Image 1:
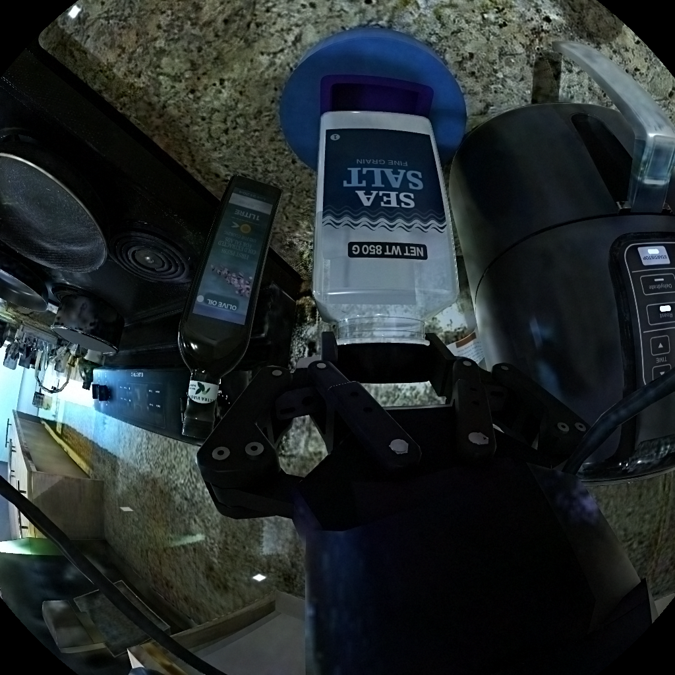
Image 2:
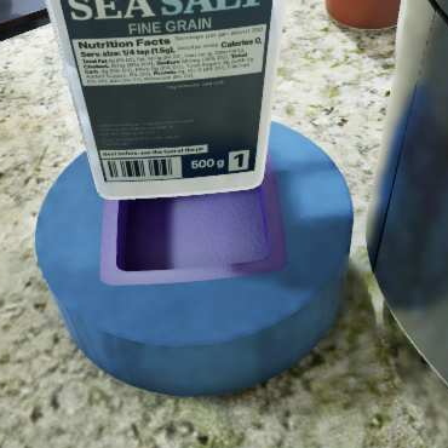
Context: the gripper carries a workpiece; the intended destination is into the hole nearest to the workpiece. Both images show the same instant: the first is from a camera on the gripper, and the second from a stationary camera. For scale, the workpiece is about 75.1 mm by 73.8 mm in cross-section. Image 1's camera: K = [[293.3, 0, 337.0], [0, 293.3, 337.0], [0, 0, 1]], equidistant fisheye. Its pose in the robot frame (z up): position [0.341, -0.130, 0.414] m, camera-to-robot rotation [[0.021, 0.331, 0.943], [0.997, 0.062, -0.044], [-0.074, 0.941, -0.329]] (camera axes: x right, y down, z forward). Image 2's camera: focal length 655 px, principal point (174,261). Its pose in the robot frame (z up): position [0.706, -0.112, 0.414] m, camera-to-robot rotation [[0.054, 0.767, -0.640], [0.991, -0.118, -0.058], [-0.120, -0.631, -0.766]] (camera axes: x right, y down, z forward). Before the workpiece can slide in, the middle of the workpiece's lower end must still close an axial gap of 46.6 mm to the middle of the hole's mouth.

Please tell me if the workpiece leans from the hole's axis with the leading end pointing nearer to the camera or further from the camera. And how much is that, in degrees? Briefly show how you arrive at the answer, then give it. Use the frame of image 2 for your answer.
Leading end at (176,132)
50 mm back along its center line: (170,51)
If it were straight, that would be at (161,35)
The difference has a component of 15.1 px nearer to the camera
At about 1.39 px/mm, that's 15.1 / 1.39 = 10.9 mm
Its back end leans asin(10.9 / 50) = 13° that way, so its leading end points further from the camera
Final answer: Further, 13°

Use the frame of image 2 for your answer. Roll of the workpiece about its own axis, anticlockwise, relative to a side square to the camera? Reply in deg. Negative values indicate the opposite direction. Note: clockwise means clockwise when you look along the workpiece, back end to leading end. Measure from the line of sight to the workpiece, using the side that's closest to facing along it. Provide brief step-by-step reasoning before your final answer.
Across its leading end, its midline runs from (99,138) to (252,126)
Square to the camera, that would run from (99,137) to (252,126)
So it's rolled about 0°
Final answer: 0

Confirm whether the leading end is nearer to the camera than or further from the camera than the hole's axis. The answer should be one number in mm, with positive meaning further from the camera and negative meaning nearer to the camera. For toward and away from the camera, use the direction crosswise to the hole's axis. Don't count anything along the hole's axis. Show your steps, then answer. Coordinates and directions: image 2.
Image 2: leading end at (176,132), hole at (190,209)
Image 1: leading end at (372,145), hole at (373,123)
Let g be the gap along the axis, d the offset away from image 2's camera, and s the offset to the right in image 2
s ≈ -1.3 mm
In image 2 it looks 36.2 mm out along the axis: 0.7 g + 0.72 d = 36.2
In image 1 it looks 17.8 mm out along the axis: 0.48 g - 0.88 d + 0.03 s = 17.8
Solving: g = 46.5 mm, d = 5.1 mm
Final answer: 5.1

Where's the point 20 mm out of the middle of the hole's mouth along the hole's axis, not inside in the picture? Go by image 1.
(373,133)

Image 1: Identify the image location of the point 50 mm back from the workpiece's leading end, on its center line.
(375,198)

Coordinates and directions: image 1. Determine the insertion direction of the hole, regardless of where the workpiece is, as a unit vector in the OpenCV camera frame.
[0.07, -0.94, 0.33]

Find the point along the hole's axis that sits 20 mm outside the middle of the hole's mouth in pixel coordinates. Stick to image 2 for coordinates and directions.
(186,181)

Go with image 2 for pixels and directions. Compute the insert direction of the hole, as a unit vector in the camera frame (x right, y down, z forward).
[0.12, 0.63, 0.77]

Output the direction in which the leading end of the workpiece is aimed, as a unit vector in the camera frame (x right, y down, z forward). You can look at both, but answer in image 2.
[0.05, 0.46, 0.89]

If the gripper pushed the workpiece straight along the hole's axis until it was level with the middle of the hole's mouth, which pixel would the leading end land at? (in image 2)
(186,203)

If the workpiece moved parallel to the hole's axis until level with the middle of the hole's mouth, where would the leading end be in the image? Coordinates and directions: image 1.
(371,118)

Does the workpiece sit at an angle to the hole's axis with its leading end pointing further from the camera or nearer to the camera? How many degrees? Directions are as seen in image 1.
Nearer, 13°

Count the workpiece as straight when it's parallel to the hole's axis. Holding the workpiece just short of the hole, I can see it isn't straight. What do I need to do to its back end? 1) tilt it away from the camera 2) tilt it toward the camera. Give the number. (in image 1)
2
